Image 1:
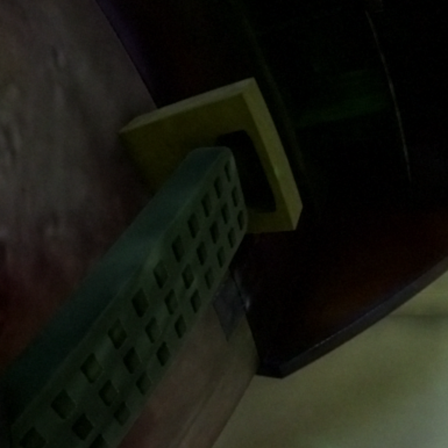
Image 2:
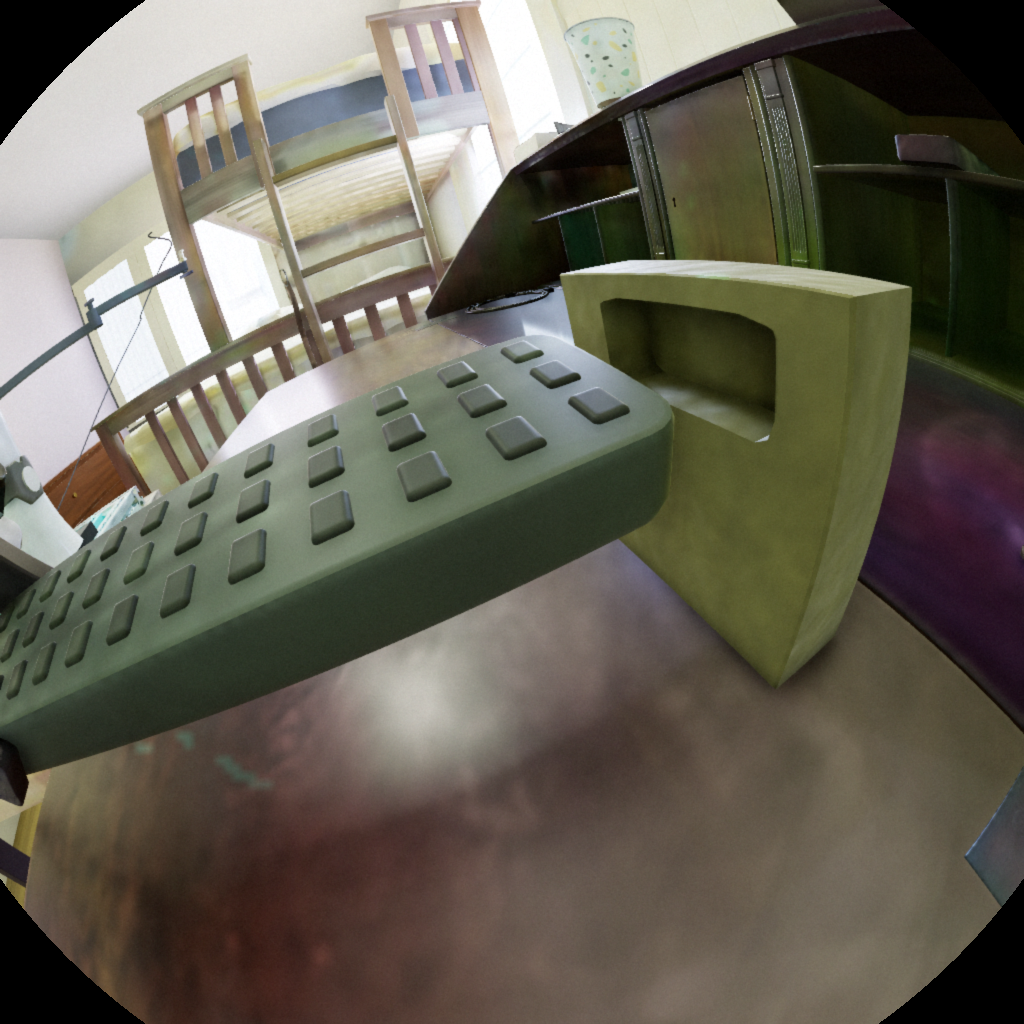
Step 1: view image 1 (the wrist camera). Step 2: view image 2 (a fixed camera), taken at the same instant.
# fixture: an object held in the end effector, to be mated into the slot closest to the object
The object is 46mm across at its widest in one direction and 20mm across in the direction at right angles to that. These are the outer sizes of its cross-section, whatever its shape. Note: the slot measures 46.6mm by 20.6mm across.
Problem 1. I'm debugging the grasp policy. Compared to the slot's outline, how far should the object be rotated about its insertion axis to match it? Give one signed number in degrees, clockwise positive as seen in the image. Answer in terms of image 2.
-9°
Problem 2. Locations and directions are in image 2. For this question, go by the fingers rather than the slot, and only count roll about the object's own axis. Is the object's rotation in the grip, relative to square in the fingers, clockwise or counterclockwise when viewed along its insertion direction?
Clockwise
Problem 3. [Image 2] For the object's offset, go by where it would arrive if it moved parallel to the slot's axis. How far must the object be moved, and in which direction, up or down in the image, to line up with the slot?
3.9 mm up
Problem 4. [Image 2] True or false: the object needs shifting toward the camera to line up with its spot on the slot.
True
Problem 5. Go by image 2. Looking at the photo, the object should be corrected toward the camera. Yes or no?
Yes
